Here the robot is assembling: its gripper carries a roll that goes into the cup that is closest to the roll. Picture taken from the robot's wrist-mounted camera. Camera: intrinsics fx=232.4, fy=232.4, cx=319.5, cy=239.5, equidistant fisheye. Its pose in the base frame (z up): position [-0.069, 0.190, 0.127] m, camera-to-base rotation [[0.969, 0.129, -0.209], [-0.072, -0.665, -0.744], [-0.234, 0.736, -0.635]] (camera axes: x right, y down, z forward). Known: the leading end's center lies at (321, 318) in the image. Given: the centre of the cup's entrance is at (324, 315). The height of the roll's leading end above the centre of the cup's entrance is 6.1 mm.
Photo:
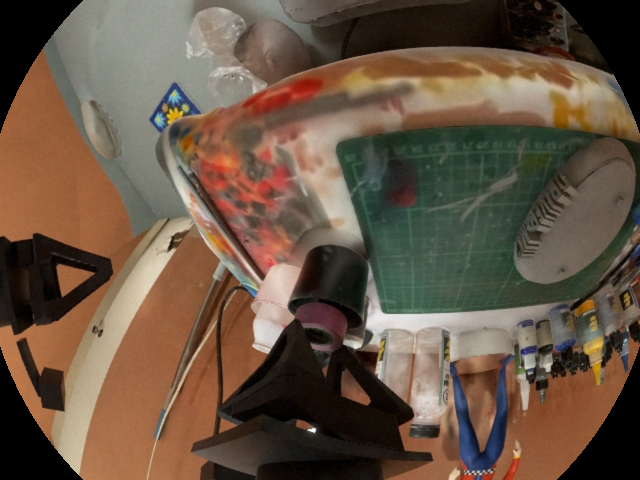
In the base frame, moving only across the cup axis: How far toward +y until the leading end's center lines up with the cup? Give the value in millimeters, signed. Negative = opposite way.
-8.1
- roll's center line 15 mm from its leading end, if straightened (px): (317, 336)
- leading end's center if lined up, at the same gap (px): (322, 322)
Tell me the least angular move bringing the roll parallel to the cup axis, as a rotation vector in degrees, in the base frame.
[12, -1, 0]
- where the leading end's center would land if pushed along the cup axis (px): (323, 312)
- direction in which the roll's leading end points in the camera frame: [0.23, -0.58, 0.78]
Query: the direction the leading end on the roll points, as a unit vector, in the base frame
[-0.01, -0.22, -0.98]
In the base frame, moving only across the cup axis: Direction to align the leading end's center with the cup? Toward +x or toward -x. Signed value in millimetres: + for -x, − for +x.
-0.4
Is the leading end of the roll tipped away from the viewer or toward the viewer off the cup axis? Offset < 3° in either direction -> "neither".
away
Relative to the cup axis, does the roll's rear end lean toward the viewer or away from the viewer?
toward
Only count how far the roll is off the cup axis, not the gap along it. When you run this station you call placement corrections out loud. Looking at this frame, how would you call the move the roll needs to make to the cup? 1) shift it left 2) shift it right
2
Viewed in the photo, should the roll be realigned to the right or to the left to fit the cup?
Right
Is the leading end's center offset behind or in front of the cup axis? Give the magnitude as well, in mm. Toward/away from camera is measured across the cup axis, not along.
Hard to tell from this view: probably between 11.0 mm in front and 1.0 mm in front. A closer look or another angle would help.
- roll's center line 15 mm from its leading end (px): (317, 334)
